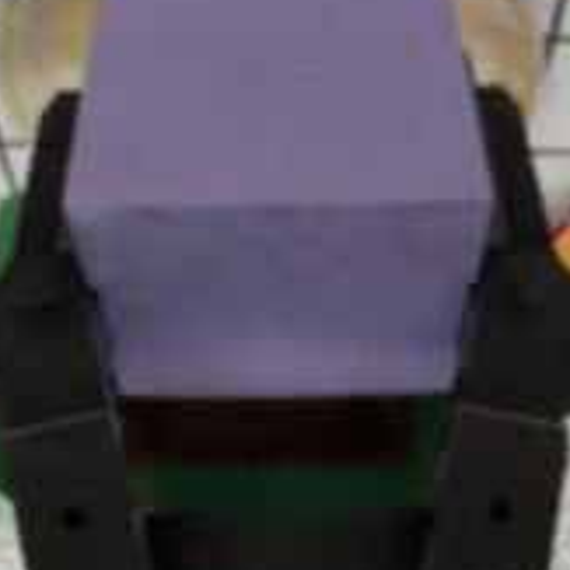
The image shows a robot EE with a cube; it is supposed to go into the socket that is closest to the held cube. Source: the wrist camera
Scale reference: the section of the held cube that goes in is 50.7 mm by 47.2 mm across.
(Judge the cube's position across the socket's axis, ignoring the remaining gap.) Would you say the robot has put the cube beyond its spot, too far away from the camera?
Yes
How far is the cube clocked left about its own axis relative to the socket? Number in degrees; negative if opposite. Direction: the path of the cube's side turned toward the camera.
0
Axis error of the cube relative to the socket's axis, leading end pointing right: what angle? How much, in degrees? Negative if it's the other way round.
0
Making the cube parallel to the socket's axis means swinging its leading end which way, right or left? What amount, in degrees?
0°
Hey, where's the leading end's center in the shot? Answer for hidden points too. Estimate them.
x=284, y=273
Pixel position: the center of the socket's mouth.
x=238, y=326
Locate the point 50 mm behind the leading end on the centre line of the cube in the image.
x=283, y=51
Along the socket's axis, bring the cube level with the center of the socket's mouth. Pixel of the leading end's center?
x=284, y=316
